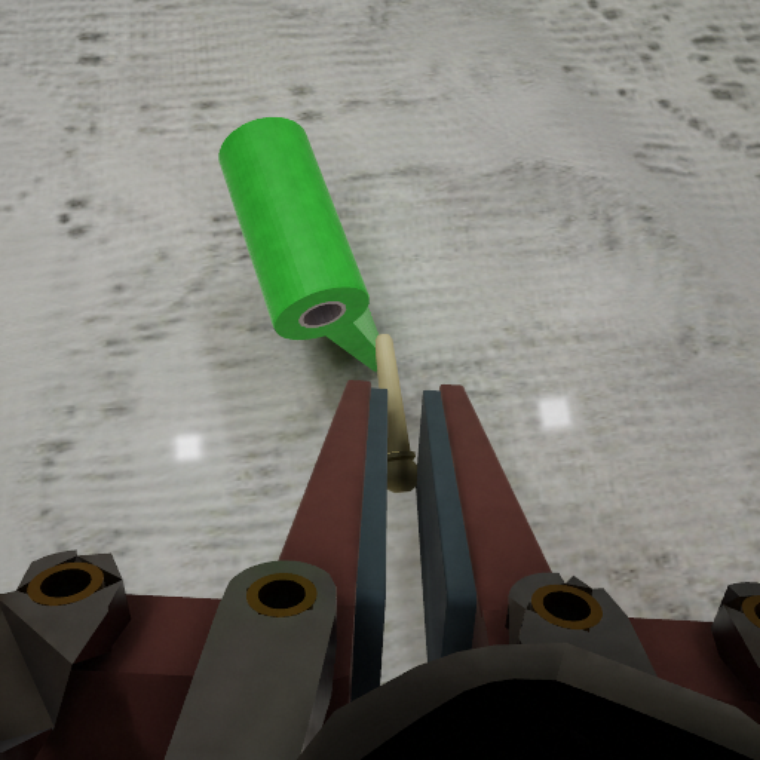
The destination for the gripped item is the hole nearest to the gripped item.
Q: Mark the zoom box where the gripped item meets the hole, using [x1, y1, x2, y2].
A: [230, 240, 540, 550]
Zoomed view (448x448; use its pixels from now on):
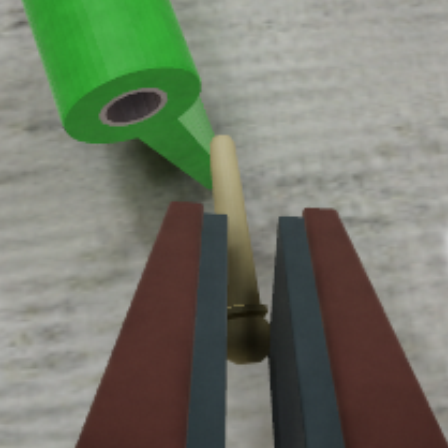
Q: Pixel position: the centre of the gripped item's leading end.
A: (221,137)
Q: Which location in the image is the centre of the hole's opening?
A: (133,107)
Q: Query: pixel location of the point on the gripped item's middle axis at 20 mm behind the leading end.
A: (239,285)
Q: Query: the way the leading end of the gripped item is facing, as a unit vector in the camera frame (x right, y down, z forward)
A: [-0.12, -0.97, 0.23]
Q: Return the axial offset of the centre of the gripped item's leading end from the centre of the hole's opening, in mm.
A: 10
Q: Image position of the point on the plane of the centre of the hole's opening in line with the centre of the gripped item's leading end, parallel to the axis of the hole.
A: (195,72)
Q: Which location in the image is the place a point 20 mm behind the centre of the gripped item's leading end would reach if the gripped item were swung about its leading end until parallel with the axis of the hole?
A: (273,273)
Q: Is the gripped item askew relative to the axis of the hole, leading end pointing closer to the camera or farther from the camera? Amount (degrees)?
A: 6° closer
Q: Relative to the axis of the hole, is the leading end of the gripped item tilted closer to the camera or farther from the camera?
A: Closer
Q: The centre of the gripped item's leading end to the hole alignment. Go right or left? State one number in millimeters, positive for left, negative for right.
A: 10
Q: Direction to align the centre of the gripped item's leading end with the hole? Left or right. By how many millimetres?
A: 10 mm left
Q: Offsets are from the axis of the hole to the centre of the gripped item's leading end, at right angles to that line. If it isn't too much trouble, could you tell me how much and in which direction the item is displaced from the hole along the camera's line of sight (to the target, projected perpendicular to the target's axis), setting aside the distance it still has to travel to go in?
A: 3 mm toward the camera
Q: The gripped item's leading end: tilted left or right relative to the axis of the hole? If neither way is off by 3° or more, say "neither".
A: Right
